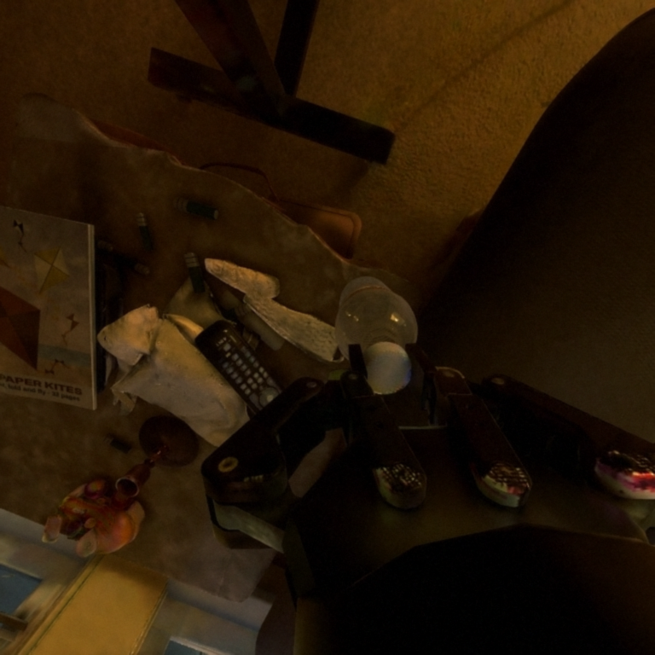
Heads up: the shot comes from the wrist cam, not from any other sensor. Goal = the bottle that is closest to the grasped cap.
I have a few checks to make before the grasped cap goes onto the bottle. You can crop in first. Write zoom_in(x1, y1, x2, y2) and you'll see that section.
zoom_in(350, 310, 450, 410)
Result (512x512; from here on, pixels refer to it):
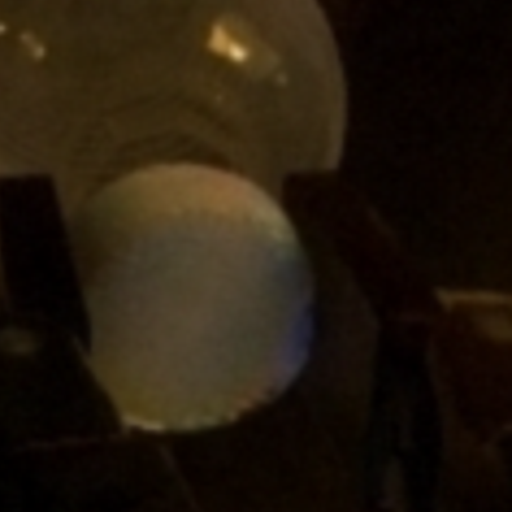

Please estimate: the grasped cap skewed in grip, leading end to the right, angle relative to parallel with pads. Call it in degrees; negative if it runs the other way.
0

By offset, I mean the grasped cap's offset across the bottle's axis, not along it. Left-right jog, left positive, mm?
-2 mm

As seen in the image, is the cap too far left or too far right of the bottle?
Too far left

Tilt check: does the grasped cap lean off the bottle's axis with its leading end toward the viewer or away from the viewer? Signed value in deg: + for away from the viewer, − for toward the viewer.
-9

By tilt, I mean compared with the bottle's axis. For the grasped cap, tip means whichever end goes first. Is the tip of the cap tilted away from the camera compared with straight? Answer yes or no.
no

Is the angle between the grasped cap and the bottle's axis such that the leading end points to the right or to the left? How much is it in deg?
1 degree left

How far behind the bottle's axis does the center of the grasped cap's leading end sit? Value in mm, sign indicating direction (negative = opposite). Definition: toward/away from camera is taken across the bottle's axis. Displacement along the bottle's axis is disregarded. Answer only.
1
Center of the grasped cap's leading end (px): [172, 277]
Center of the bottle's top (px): [166, 207]
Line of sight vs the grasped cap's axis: 32 degrees
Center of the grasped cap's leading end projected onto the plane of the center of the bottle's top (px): [152, 217]
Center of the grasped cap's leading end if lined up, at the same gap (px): [186, 266]
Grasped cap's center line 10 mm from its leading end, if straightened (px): [183, 313]
